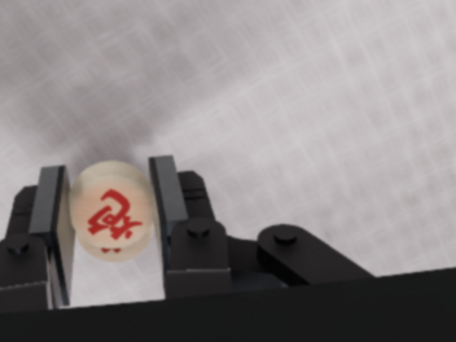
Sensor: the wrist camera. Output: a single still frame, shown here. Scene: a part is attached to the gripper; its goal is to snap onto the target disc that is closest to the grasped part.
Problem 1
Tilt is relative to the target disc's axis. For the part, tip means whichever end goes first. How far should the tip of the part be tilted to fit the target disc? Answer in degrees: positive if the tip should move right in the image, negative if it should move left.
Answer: +4°
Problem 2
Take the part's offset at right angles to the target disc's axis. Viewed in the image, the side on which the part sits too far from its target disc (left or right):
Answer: Left
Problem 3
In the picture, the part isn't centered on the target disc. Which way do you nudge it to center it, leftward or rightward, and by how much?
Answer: Rightward, 1.5 mm
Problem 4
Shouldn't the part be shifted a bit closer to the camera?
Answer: No
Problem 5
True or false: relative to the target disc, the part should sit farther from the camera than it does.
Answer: True
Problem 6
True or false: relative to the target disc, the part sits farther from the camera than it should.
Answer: False
